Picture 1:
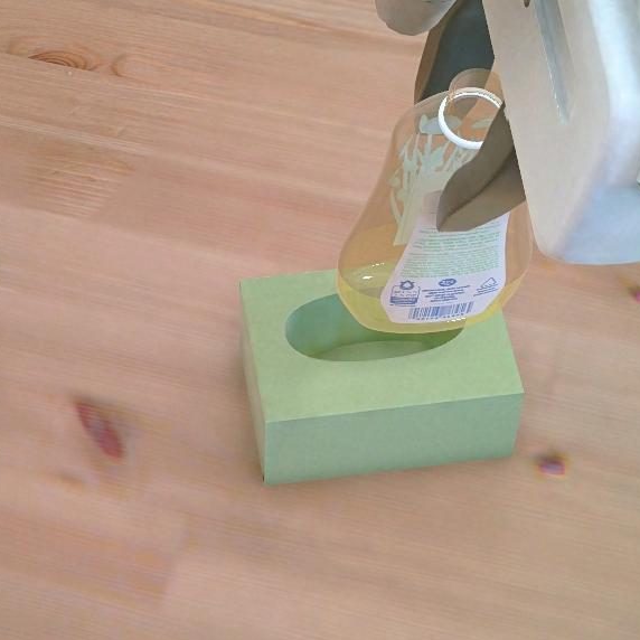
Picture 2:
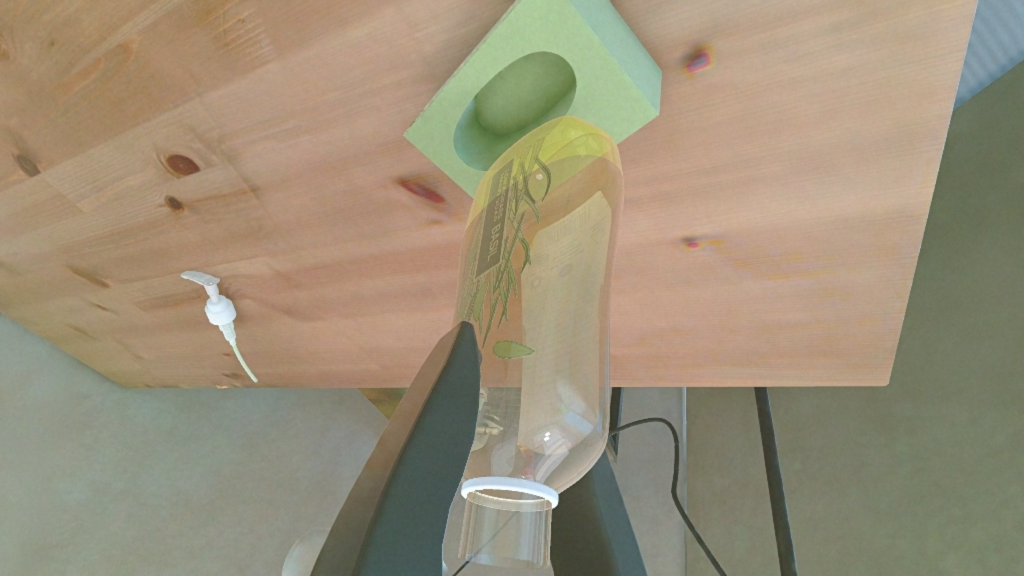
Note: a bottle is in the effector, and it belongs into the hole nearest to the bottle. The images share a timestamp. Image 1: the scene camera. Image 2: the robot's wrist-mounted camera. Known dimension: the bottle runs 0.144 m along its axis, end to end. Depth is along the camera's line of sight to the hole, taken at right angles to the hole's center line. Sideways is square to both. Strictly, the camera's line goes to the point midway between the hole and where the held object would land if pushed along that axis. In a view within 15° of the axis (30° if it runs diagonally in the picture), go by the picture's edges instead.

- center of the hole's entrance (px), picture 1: [375, 323]
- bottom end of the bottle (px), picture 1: [424, 294]
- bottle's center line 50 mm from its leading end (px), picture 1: [441, 231]
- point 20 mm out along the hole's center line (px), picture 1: [377, 294]
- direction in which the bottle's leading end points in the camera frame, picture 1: [-0.04, 0.48, 0.88]
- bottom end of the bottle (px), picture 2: [539, 173]
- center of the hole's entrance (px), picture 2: [509, 118]
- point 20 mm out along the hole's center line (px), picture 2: [499, 138]
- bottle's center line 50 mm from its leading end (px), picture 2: [530, 261]
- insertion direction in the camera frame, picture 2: [0.24, -0.72, 0.65]
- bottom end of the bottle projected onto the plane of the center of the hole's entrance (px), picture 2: [556, 126]
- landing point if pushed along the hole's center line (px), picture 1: [418, 353]

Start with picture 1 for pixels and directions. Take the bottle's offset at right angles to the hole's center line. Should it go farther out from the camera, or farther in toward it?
Farther out from the camera, 13.7 mm.

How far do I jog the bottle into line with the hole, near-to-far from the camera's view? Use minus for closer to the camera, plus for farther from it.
+13.7 mm

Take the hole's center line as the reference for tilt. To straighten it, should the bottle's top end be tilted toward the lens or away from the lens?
Away from the lens, 8 degrees.

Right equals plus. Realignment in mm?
-19.1 mm

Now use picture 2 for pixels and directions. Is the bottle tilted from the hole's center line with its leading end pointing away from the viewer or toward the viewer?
toward

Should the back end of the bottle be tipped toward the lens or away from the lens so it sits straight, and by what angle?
Toward the lens, 2°
